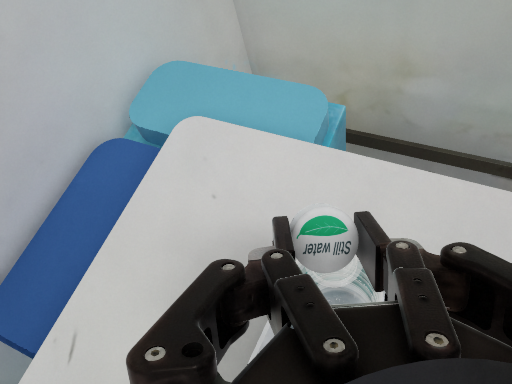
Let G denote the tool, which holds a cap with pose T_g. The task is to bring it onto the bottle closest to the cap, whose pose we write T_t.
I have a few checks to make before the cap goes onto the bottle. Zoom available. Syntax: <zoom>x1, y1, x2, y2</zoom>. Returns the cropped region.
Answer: <zoom>270, 180, 380, 290</zoom>
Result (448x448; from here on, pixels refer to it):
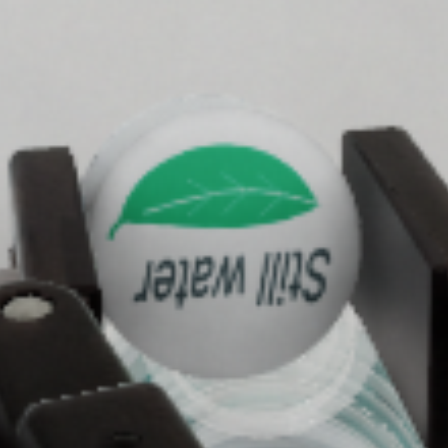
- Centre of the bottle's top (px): (253, 271)
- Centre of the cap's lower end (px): (205, 227)
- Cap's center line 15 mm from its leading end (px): (224, 243)
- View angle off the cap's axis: 11°
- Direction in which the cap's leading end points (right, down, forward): [0.01, -0.02, 1.00]
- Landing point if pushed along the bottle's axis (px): (209, 258)

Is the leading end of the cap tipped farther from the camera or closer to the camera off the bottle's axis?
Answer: Farther

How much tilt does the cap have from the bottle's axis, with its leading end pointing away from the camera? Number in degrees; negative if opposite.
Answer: +31

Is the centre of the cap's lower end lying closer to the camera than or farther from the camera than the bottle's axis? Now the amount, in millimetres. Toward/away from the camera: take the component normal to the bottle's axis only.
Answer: Farther, 2 mm

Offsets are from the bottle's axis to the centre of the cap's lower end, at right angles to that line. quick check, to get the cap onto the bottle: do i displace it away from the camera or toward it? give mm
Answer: toward the camera, 2 mm
